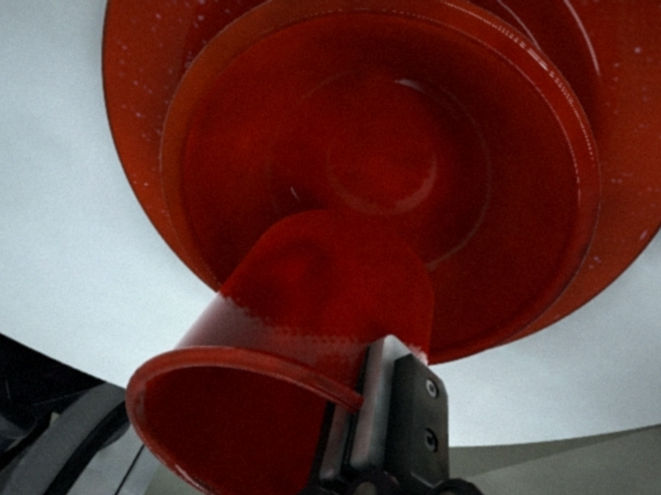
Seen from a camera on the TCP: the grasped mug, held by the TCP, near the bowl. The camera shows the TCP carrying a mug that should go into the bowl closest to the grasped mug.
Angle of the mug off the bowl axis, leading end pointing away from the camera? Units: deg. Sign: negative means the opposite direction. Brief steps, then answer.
If it were straight, the mug would be seen about 44° from end-on
It's seen about 43° from end-on
Its back end leans 44 - 43 = 1° towards the camera, so its leading end points away from the camera
So: 1

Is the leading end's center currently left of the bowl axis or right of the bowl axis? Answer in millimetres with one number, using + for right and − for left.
-1.4

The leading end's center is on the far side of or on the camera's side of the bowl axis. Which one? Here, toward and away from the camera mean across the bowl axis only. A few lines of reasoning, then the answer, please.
Leading end at [340, 289], bowl at [359, 233]
Gap along the axis ≈ 5.1 mm
Pushed straight in, it lands at [342, 281]
Its miss has a component of 50.3 px away from the camera
Scale that way ≈ 1.86 px/mm
Offset = 50.3 / 1.86 = 27.0 mm
So: Far side

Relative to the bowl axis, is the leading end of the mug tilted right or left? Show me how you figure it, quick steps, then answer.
Leading end at [340, 289]
50 mm back along its center line: [303, 380]
If it were straight, that would be at [312, 385]
The difference has a component of 10.2 px left
At about 2.91 px/mm, that's 10.2 / 2.91 = 3.5 mm
Its back end leans asin(3.5 / 50) = 4° that way, so its leading end points right
So: Right
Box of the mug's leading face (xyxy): [255, 208, 432, 352]
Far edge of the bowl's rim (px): [326, 349]
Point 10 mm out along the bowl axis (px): [355, 249]
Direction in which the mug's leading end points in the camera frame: [0.25, -0.62, 0.74]
